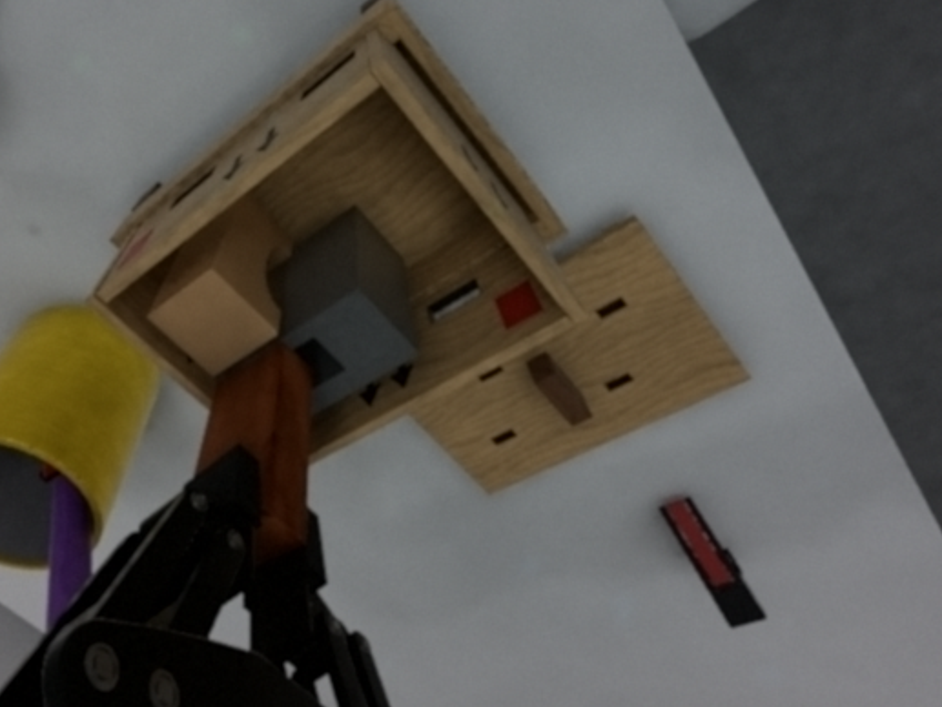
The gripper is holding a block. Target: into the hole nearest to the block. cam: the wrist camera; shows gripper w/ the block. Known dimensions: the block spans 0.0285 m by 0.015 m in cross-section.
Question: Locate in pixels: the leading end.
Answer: (263, 376)
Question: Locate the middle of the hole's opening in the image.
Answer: (294, 375)
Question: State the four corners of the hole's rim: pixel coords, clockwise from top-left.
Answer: (243, 380), (313, 336), (346, 369), (276, 411)
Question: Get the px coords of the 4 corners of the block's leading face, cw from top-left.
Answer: (215, 382), (282, 339), (313, 370), (246, 411)
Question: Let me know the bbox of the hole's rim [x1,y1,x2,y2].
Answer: [243, 336, 346, 411]
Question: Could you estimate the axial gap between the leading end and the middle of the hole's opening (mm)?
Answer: 1.1 mm
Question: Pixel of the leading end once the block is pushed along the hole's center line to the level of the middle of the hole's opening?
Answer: (264, 374)
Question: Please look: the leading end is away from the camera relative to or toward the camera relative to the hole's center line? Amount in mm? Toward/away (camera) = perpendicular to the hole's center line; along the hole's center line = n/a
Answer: away, 1.4 mm
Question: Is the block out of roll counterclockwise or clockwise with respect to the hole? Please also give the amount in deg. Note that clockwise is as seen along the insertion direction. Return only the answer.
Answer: clockwise, 1°
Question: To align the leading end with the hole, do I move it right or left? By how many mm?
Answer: right, 9.5 mm
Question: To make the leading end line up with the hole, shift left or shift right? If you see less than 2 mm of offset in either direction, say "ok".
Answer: right
